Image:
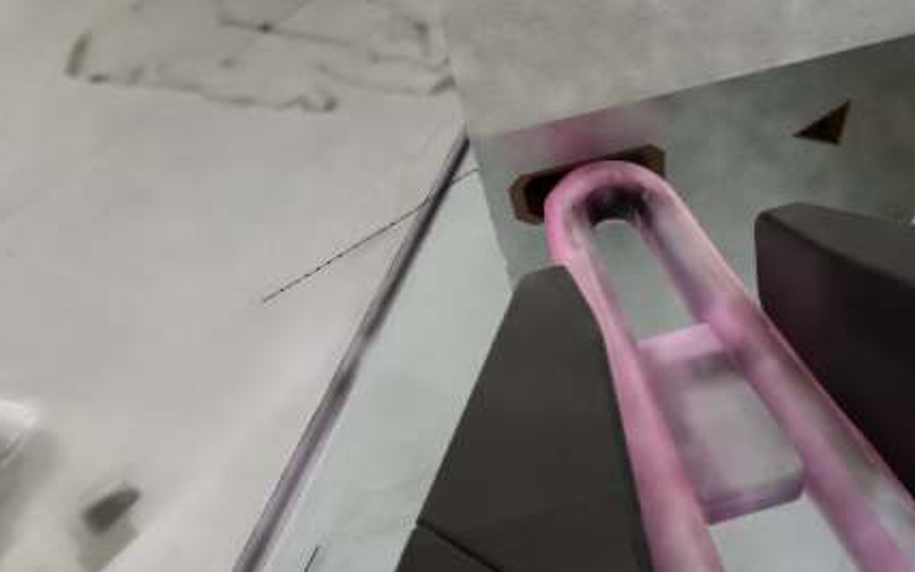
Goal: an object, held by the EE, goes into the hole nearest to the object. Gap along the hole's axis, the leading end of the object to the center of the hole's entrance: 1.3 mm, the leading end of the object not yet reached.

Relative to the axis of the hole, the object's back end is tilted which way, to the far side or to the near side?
near side
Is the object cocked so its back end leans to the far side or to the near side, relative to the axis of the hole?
near side
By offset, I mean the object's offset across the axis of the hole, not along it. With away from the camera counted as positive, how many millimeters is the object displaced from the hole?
-2 mm
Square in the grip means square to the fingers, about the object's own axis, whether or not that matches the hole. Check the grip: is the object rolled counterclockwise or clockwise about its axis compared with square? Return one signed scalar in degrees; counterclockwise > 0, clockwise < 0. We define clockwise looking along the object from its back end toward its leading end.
1
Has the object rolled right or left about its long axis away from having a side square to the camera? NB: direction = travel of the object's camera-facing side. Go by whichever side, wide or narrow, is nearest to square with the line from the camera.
right
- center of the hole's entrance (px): [589, 186]
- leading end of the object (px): [593, 184]
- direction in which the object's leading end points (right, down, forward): [-0.21, -0.56, 0.80]
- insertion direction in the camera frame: [-0.23, -0.80, 0.55]
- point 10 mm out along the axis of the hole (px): [608, 243]
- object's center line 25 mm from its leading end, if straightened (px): [647, 343]
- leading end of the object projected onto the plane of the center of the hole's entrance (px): [590, 177]
